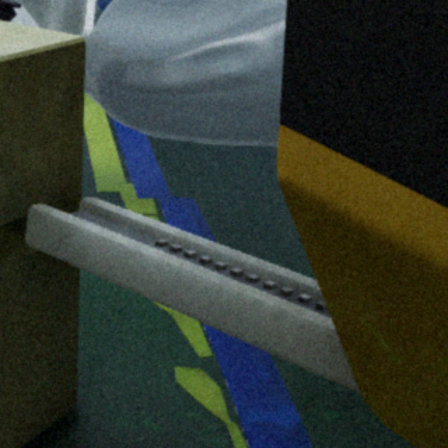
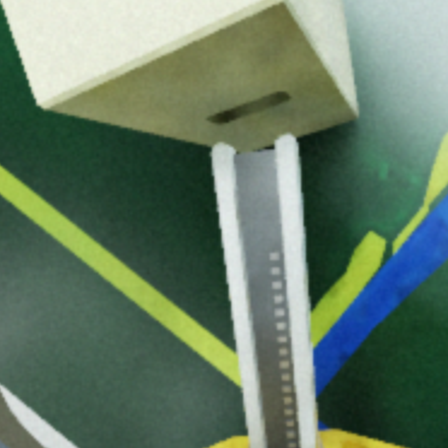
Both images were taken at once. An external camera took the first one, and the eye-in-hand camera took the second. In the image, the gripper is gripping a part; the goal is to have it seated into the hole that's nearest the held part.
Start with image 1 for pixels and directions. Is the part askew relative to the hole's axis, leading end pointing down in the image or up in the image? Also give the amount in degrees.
up, 3°
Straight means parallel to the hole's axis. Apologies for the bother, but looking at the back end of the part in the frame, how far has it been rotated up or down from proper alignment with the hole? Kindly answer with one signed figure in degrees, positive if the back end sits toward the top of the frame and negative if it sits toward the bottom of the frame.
-3°
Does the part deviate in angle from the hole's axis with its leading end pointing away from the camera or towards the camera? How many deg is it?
away, 7°
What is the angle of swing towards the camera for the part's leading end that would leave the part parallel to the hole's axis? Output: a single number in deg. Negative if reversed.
7
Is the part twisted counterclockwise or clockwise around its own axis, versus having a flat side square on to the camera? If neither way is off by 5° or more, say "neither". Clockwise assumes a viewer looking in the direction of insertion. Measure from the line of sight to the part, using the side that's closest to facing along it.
counterclockwise
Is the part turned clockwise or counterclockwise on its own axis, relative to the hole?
clockwise
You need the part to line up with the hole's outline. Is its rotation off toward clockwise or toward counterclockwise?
It's off toward clockwise.
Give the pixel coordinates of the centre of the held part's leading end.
[57, 218]
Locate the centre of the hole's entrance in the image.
[22, 237]
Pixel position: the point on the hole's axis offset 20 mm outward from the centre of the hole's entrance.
[118, 271]
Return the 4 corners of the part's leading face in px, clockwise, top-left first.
[25, 202], [92, 194], [86, 233], [19, 244]
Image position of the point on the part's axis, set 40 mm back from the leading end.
[258, 300]
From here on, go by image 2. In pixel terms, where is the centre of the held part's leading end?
[254, 140]
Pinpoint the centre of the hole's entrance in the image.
[248, 109]
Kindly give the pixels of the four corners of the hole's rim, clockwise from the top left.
[202, 119], [283, 89], [294, 98], [219, 125]
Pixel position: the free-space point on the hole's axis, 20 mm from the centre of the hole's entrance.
[271, 217]
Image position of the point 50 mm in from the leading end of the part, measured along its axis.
[279, 390]
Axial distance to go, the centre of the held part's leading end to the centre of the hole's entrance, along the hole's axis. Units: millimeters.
6 mm
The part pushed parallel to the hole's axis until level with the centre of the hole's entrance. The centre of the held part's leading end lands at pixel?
[245, 101]
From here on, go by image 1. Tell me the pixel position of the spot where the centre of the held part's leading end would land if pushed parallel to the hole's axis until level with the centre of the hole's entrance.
[27, 208]
